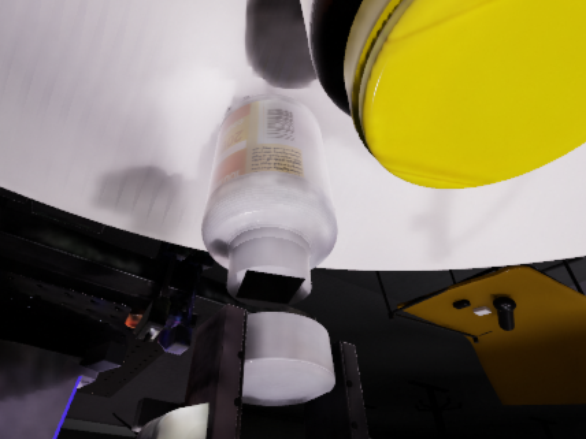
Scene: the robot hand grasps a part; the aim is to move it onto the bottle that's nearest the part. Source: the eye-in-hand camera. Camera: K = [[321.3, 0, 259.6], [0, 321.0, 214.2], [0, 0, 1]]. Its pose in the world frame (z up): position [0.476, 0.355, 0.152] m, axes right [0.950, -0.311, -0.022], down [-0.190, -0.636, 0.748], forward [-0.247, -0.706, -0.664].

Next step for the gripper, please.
Tilt the part's tail end 5 degrees to the far side, pivoting on its leading end. Shift the part 7 mm to the near side. Then guide it straight on.

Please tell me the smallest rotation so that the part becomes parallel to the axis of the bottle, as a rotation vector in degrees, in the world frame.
[5, -3, 0]

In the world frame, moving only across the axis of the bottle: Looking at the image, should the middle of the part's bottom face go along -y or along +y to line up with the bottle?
+y

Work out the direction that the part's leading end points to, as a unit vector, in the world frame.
[-0.04, -0.09, -1.00]

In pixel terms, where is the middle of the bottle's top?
[268, 288]

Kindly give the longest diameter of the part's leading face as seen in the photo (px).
113 px

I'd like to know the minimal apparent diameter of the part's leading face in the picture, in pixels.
53 px

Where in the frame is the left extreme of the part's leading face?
[215, 341]

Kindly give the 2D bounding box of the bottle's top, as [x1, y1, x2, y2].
[227, 266, 311, 307]

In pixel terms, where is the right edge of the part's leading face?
[328, 341]

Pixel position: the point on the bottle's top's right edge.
[311, 289]

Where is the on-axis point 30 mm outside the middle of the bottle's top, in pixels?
[268, 377]

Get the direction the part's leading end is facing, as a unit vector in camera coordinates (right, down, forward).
[0.01, -0.68, 0.73]

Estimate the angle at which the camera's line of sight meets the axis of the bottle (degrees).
61 degrees

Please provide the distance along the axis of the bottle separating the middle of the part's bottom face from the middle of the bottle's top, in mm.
16 mm

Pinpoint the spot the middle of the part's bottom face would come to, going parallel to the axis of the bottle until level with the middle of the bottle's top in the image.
[271, 297]
